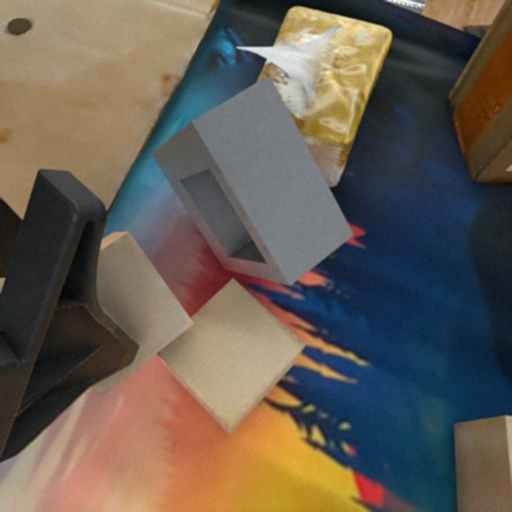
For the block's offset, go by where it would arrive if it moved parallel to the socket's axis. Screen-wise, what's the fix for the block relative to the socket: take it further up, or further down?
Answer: Take it further up on the screen.
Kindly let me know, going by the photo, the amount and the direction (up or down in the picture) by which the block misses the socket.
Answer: Down, 4 mm
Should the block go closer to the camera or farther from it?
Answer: Closer
